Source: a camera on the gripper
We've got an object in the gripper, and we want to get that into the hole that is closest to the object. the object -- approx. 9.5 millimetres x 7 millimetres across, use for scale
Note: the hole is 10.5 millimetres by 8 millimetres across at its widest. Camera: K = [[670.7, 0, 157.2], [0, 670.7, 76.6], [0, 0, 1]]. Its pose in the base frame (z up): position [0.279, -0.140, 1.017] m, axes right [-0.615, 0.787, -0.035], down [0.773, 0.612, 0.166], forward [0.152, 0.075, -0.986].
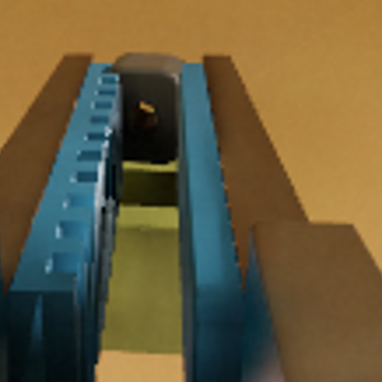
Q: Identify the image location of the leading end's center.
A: [146, 152]

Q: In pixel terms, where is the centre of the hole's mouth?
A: [144, 187]

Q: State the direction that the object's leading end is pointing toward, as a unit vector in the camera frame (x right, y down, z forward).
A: [0.00, 0.94, 0.33]

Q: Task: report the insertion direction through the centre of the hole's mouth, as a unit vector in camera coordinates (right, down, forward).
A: [-0.03, 0.84, 0.54]

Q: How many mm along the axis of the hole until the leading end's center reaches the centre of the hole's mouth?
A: 11.8 mm

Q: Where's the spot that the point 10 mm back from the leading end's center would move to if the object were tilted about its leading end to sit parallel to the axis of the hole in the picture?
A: [148, 87]

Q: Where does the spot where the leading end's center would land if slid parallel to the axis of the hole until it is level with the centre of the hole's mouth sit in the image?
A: [145, 219]

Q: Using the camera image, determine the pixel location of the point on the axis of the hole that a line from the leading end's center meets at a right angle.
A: [145, 122]

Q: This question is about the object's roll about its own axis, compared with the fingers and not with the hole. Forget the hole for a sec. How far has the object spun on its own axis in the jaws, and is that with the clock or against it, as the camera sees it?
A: 8 degrees with the clock

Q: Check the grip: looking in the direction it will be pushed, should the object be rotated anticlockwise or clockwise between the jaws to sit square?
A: It should be rotated anticlockwise between the jaws.

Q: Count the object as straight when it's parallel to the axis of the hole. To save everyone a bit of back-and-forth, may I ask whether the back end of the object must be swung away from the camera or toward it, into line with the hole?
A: Toward

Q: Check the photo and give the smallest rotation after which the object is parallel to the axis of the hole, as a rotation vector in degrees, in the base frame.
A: [-8, 10, -2]

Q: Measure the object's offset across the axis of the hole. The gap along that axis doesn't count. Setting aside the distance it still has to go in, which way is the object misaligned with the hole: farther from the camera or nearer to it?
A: Nearer

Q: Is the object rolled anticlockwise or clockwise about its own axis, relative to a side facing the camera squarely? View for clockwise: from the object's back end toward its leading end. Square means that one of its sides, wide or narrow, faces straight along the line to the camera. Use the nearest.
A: clockwise

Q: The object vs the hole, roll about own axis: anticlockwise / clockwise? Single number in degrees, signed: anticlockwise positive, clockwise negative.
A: -6

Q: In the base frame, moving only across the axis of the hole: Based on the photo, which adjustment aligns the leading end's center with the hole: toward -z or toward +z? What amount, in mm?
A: 6.0 mm -z

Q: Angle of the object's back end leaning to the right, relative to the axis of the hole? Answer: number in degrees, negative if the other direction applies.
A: -1

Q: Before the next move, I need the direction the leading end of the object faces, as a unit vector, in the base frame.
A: [0.78, 0.60, -0.17]

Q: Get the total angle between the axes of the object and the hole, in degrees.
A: 13
